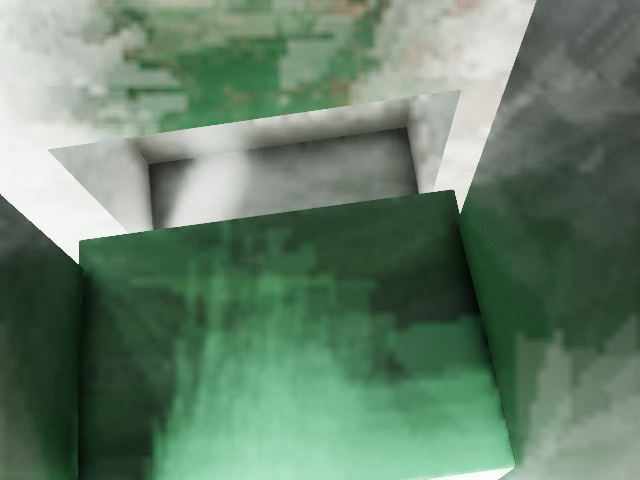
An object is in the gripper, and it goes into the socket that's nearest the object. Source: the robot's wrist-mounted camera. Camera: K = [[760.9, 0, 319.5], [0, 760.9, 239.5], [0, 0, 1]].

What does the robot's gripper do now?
Tilt the object's tail end 7.1 degrees away from the viewer, pivoting on its leading end. Then slide it straight in.

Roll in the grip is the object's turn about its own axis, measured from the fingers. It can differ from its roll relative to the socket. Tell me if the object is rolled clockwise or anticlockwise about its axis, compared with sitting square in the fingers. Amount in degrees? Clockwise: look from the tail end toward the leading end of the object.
clockwise, 0.5 degrees
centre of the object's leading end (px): [285, 282]
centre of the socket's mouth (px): [275, 193]
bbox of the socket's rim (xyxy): [46, 89, 461, 260]
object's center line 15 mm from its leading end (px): [299, 406]
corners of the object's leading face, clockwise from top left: [77, 239], [455, 187], [426, 311], [169, 346]
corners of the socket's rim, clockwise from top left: [46, 149], [461, 89], [424, 221], [155, 260]
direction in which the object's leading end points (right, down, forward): [-0.12, -0.91, 0.40]
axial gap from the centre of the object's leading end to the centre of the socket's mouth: 11.5 mm
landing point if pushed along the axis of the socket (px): [273, 192]
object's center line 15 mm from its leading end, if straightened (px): [301, 408]
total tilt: 7.1 degrees
